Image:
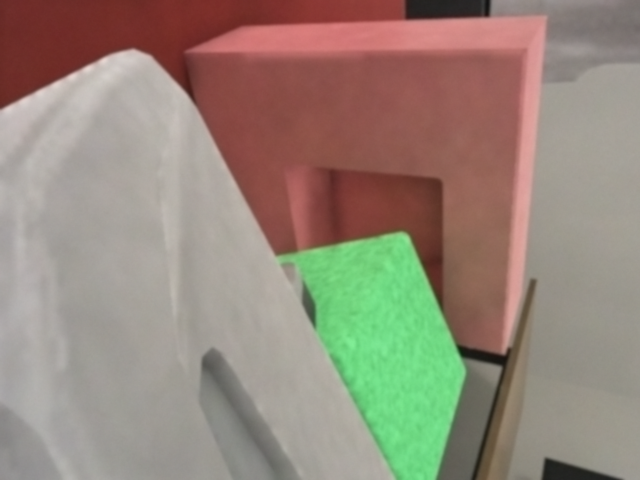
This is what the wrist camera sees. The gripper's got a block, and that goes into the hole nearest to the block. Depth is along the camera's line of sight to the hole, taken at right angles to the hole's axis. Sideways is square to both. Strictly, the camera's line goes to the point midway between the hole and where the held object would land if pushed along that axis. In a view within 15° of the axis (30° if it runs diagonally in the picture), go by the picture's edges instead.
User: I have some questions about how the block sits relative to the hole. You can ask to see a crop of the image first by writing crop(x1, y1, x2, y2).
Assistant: crop(140, 140, 480, 480)
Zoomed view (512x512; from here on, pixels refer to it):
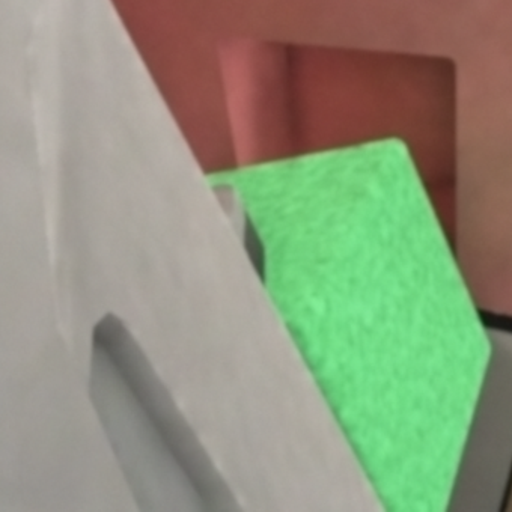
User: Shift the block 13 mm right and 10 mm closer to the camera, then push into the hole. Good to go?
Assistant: Not yet. That move goes the wrong way. Twist the block 19° clockwise, as seen from its rear end. Shift the block 13 mm left and 10 mm closer to the camera. Then slide it straight in.
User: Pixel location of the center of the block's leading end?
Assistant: (335, 259)
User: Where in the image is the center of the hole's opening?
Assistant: (337, 154)
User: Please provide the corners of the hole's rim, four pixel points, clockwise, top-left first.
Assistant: (215, 35), (456, 57), (456, 270), (248, 228)
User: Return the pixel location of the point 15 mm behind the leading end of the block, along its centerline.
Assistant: (311, 303)
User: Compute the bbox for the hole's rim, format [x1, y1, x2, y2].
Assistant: [215, 35, 456, 270]
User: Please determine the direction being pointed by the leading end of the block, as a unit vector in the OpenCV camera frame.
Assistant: [0.40, -0.52, 0.75]
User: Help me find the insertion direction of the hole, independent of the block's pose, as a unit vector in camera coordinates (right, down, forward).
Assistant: [0.43, -0.52, 0.74]
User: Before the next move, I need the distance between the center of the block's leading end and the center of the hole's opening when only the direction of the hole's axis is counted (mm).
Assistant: 20
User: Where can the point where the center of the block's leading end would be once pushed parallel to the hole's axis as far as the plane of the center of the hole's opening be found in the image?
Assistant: (366, 209)
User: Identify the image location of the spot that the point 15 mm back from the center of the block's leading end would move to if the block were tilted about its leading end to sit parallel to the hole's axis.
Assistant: (309, 302)
